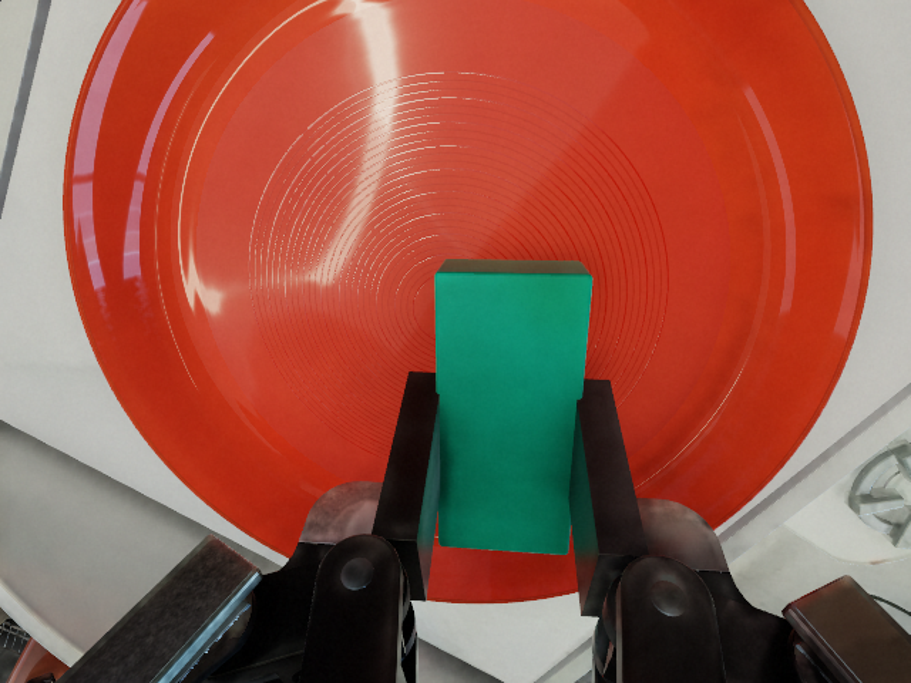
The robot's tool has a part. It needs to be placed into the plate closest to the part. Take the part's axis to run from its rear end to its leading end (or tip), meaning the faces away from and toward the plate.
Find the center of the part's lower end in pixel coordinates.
(507, 395)

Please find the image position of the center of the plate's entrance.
(441, 335)

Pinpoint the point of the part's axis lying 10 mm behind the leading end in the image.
(507, 416)

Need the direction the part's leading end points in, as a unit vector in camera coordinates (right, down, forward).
[0.10, -0.33, 0.94]

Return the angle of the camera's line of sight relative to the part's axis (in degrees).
25.2

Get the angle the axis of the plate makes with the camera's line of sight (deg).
24.0

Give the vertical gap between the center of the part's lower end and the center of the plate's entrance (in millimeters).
12.7

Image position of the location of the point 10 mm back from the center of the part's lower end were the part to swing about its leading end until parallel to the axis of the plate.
(507, 419)

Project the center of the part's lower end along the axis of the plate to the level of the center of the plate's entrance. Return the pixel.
(506, 369)

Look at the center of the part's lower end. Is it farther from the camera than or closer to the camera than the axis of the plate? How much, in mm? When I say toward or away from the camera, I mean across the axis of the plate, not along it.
7.1 mm farther

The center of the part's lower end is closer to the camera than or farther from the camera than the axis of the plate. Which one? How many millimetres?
7.1 mm farther

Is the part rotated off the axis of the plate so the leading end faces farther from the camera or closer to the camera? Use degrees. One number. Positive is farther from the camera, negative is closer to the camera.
4.6

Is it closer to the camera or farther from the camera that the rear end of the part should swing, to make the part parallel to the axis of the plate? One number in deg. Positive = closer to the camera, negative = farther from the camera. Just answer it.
-4.6

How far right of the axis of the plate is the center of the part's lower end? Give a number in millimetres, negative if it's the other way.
16.6

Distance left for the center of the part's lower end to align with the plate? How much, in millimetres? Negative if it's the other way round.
16.6
